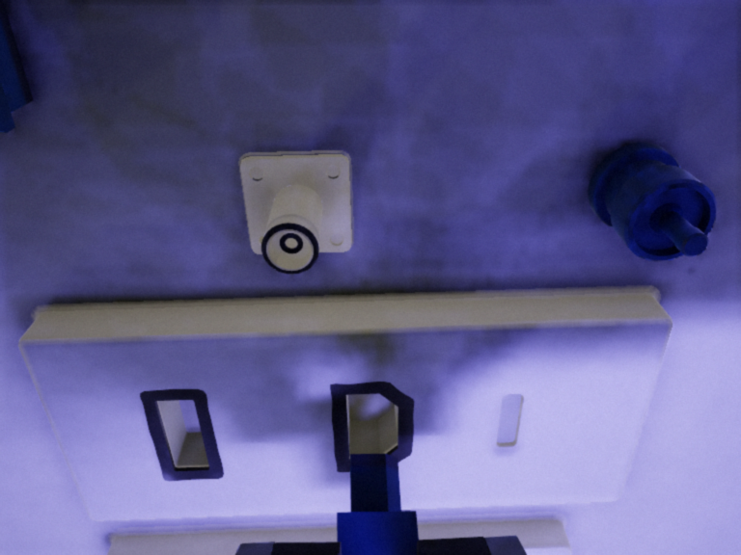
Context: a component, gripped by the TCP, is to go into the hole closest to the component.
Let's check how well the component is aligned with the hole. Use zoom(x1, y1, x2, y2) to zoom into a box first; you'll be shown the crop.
zoom(270, 275, 550, 555)
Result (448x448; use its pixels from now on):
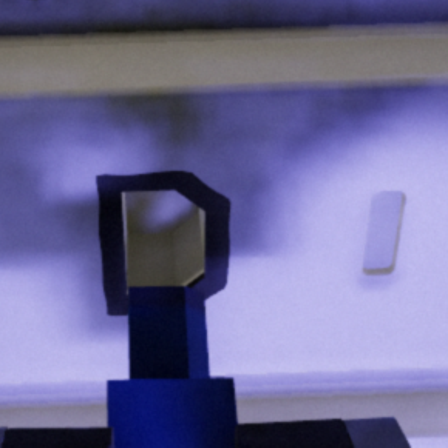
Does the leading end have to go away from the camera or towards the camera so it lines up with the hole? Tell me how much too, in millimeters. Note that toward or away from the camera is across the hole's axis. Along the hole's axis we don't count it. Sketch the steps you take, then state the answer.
Leading end at (167, 315), hole at (164, 246)
Gap along the axis ≈ 10.8 mm
Pushed straight in, it lands at (164, 245)
Its miss has a component of 1.4 px towards the camera
Scale that way ≈ 5.87 px/mm
Offset = 1.4 / 5.87 = 0.2 mm
Answer: 0.2 mm away
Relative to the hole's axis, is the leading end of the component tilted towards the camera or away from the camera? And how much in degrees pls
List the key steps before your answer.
Leading end at (167, 315)
10 mm back along its center line: (170, 407)
If it were straight, that would be at (170, 392)
The difference has a component of 19.9 px away from the camera
At about 6.07 px/mm, that's 19.9 / 6.07 = 3.3 mm
Its rear end leans asin(3.3 / 10) = 19° that way, so its leading end points towards the camera
Answer: 19° towards
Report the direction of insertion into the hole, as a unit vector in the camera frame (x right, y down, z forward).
[-0.03, -0.51, 0.86]
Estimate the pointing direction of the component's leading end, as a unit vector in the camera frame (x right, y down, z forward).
[-0.03, -0.77, 0.64]
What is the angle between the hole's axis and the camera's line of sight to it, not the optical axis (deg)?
45
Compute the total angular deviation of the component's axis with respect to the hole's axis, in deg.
19
